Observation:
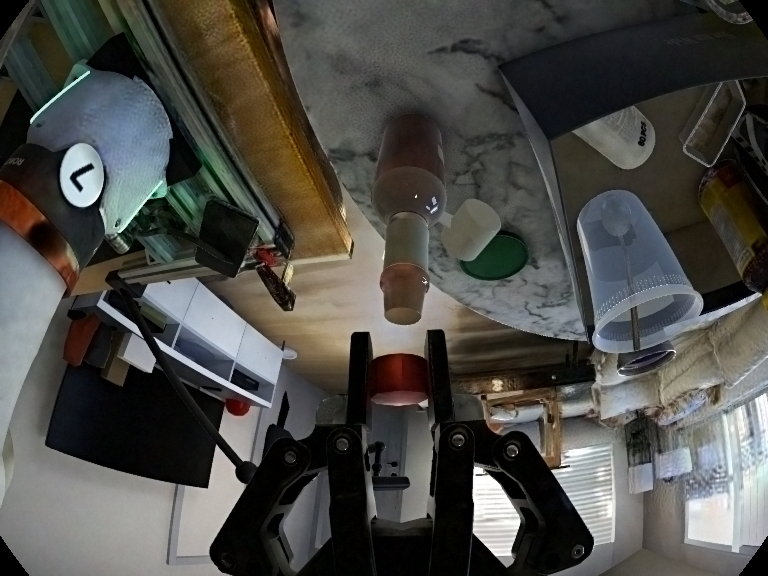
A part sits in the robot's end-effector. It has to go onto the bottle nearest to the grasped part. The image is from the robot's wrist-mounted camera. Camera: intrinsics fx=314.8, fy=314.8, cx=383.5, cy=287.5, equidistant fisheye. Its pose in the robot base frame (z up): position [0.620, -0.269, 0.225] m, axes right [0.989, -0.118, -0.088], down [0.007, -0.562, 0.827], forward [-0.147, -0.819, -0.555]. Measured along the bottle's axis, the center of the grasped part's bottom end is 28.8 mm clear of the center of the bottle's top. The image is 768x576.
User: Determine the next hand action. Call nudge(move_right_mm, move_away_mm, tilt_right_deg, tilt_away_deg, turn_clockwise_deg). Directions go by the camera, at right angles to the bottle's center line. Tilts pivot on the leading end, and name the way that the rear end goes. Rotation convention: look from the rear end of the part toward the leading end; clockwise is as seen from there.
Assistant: nudge(0.3, 10.9, -5, 1, 0)

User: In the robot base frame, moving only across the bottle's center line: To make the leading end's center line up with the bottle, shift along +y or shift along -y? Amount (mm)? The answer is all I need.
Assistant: -y, 11 mm

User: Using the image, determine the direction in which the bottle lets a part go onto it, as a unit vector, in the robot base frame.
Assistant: [0.00, 0.00, -1.00]

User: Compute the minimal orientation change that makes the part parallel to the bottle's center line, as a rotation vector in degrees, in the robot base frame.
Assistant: [1, -5, 0]

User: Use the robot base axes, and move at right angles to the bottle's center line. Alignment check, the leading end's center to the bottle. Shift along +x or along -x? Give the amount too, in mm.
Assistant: -x, 1 mm
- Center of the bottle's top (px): (402, 316)
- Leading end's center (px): (398, 364)
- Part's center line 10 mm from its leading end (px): (399, 387)
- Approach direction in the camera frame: [0.09, -0.83, 0.56]
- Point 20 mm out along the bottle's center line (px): (400, 355)
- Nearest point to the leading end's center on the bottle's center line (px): (398, 373)
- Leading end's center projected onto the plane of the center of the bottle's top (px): (402, 305)
